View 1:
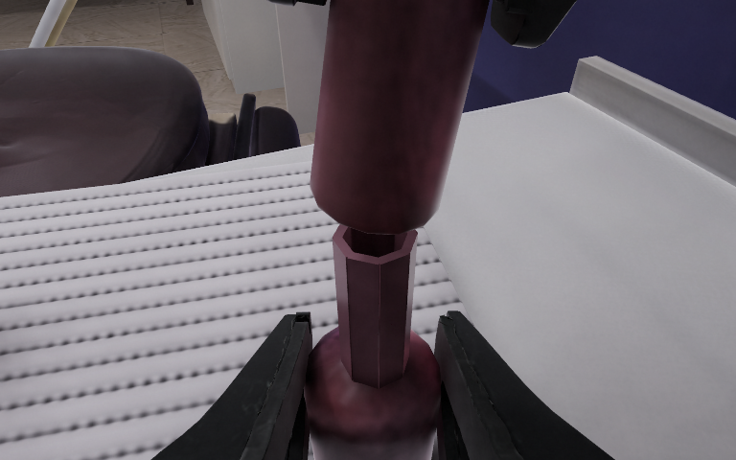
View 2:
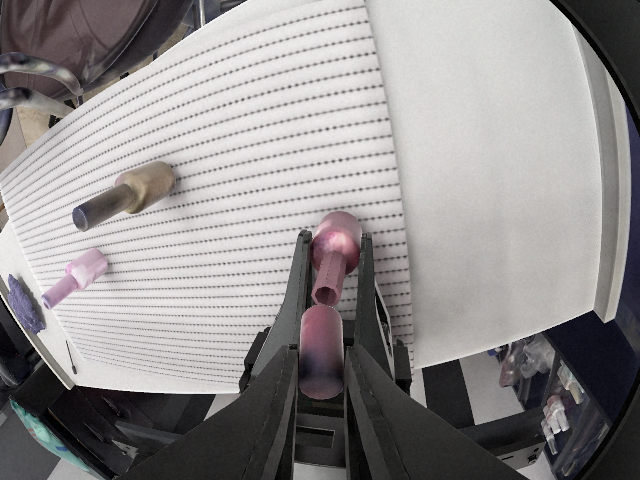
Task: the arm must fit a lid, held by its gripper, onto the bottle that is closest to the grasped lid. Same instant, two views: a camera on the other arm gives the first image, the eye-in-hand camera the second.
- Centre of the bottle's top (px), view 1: (375, 235)
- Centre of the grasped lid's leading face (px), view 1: (374, 197)
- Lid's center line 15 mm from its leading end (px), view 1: (394, 79)
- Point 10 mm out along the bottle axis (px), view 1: (376, 177)
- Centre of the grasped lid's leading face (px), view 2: (321, 320)
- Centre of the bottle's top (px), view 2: (326, 296)
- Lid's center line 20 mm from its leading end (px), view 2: (321, 356)
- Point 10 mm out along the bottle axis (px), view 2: (322, 310)
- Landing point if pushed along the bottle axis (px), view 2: (324, 305)
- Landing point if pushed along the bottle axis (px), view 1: (373, 257)

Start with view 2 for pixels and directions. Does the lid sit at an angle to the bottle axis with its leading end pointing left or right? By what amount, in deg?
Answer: 8° left

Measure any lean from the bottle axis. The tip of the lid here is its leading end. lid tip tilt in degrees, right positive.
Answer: -8

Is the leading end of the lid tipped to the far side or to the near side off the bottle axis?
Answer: Far side

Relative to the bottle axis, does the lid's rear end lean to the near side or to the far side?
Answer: Near side

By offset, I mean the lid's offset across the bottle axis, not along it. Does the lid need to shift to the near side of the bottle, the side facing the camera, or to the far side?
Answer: near

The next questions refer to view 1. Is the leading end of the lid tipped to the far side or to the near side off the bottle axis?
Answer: Near side

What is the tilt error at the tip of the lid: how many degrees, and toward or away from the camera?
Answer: 2° toward the camera
